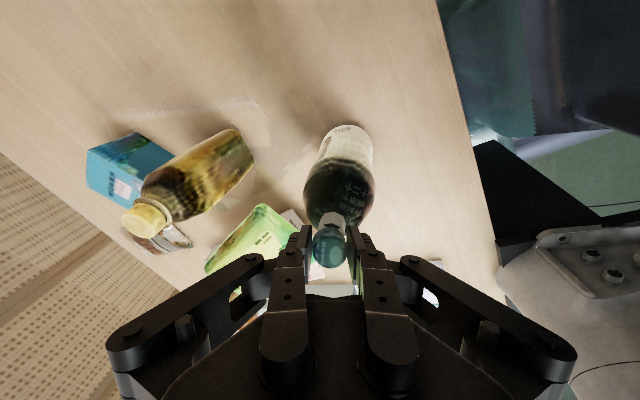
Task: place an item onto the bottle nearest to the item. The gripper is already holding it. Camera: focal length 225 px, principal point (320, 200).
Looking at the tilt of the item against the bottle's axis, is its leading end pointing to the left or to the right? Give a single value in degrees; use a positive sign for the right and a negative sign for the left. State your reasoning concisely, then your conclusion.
Leading end at (329, 243)
10 mm back along its center line: (329, 249)
If it were straight, that would be at (327, 253)
The difference has a component of 1.7 px to the right
At about 1.51 px/mm, that's 1.7 / 1.51 = 1.1 mm
Its rear end leans asin(1.1 / 10) = 6° that way, so its leading end points to the left
=> -6
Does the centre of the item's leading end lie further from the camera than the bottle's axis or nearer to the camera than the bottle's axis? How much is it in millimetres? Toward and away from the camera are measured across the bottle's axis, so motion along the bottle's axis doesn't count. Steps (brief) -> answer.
Leading end at (329, 243), bottle at (331, 231)
Gap along the axis ≈ 10.0 mm
Pushed straight on, it lands at (330, 233)
Its miss has a component of 1.7 px further from the camera
Scale that way ≈ 1.0 px/mm
Offset = 1.7 / 1.0 = 1.7 mm
=> 1.7 mm further
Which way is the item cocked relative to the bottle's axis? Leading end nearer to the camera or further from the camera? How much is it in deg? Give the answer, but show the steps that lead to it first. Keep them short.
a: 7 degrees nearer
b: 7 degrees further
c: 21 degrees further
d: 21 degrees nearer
If it were straight, the item would be seen about 46° from end-on
It's seen about 25° from end-on
Its rear end leans 46 - 25 = 21° nearer to the camera, so its leading end points further from the camera
=> c
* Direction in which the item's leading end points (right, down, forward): [0.00, -0.24, 0.97]
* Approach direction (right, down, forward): [0.17, -0.56, 0.81]
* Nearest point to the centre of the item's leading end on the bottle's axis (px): (329, 241)
